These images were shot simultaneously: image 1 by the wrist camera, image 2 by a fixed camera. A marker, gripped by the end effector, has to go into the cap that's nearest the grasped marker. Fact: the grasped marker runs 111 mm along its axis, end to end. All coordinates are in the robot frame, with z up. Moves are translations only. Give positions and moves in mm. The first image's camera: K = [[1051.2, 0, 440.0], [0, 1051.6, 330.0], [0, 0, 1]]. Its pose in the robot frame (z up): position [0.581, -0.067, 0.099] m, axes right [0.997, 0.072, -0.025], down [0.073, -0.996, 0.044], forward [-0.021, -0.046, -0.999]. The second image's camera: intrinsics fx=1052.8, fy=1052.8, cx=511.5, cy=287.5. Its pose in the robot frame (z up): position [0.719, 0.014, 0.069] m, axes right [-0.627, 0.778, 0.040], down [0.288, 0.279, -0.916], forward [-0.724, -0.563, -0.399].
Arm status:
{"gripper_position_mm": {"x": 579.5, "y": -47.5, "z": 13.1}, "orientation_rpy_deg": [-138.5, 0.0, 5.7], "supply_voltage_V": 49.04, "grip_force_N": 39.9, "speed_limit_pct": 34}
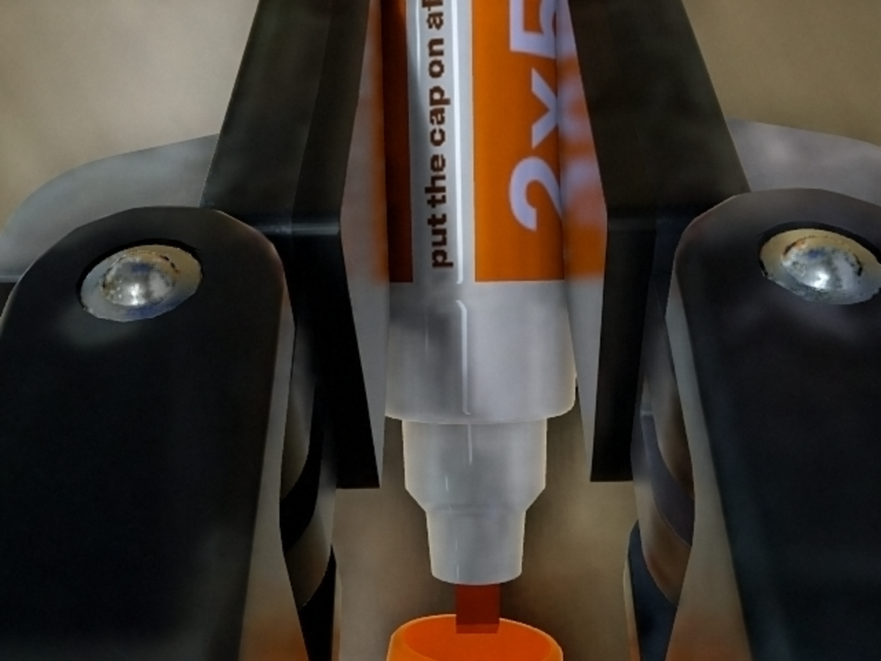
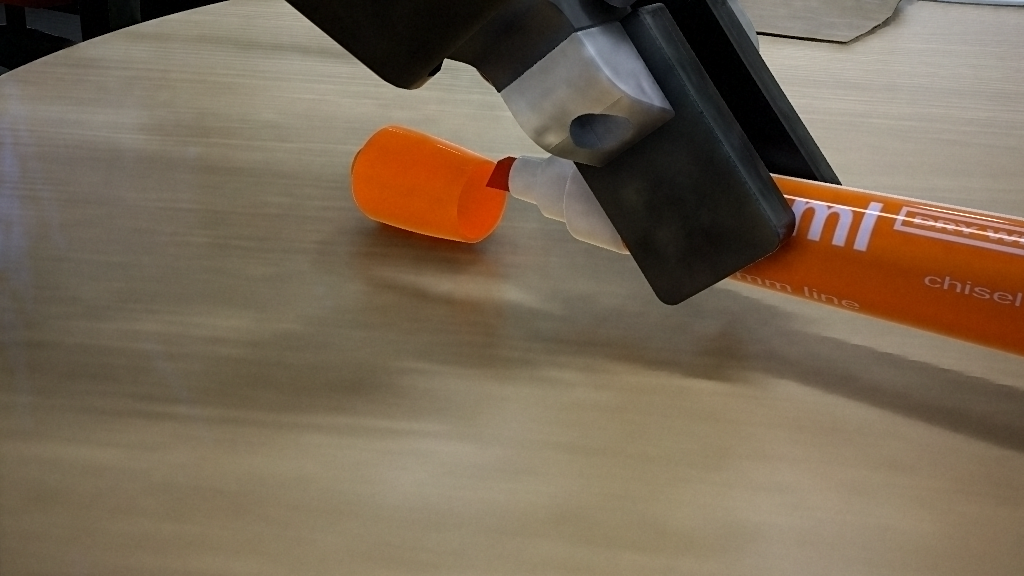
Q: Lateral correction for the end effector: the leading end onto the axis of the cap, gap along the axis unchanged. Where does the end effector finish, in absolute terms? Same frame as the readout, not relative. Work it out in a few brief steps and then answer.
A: Now at {"x": 579.5, "y": -47.5, "z": 13.1}
Move by {"x": 0.2, "y": 0.0, "z": -5.2}
x: 579.5 + 0.2 = 579.7
y: -47.5 + 0.0 = -47.5
z: 13.1 - 5.2 = 7.9
Answer: {"x": 579.7, "y": -47.5, "z": 7.9}
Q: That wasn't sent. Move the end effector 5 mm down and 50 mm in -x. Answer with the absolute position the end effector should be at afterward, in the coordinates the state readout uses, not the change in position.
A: {"x": 529.5, "y": -47.5, "z": 8.1}
